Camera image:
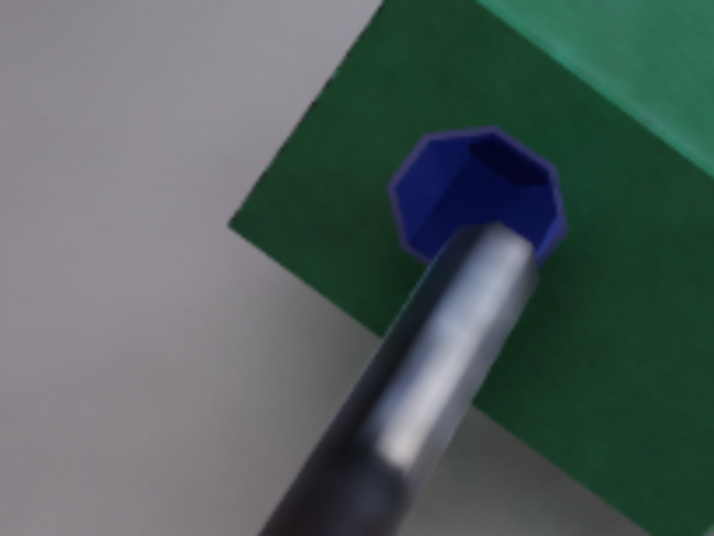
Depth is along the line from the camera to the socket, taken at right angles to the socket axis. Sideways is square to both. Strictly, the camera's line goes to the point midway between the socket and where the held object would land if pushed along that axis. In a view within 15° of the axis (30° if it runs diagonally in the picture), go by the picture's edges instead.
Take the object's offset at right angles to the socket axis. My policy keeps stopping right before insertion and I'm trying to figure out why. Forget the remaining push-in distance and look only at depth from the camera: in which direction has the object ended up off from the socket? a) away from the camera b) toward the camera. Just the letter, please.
a
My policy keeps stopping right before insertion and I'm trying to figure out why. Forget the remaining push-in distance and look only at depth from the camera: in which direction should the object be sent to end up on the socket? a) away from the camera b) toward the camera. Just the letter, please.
b
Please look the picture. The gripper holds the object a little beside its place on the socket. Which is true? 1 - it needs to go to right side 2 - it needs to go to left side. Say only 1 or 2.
2
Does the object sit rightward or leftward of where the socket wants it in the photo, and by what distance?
Rightward, 3 mm
